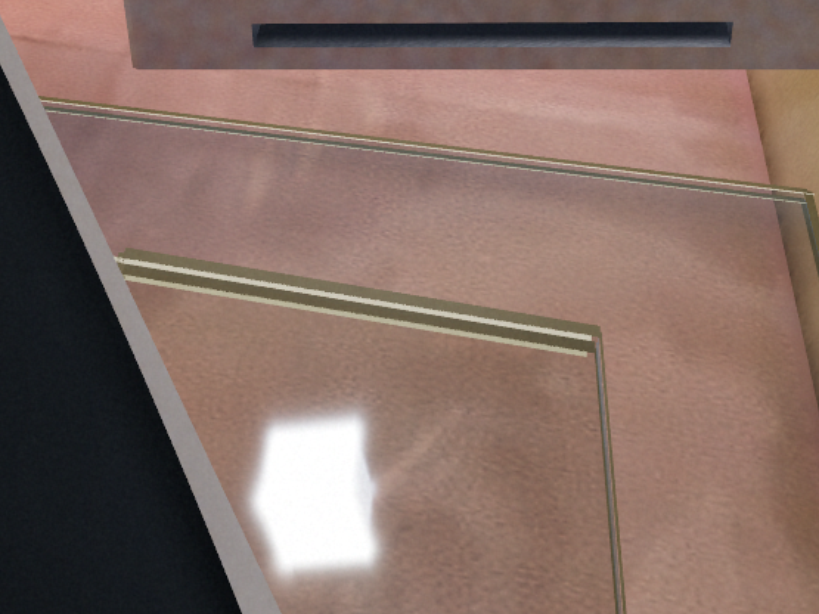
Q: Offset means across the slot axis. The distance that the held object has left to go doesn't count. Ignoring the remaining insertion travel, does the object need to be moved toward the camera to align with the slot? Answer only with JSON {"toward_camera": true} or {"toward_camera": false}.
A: {"toward_camera": true}
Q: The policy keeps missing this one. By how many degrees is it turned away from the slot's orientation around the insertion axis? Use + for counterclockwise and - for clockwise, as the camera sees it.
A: -10.4°
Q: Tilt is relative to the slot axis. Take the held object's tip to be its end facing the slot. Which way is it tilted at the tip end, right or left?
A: left
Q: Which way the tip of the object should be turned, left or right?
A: It should be turned to the right.
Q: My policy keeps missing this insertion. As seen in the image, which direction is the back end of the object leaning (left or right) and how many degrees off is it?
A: Right, 1.9 degrees
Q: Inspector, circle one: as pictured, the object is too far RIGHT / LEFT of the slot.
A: Left
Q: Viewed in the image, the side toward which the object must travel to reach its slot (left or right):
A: Right
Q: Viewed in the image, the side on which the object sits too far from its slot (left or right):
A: Left
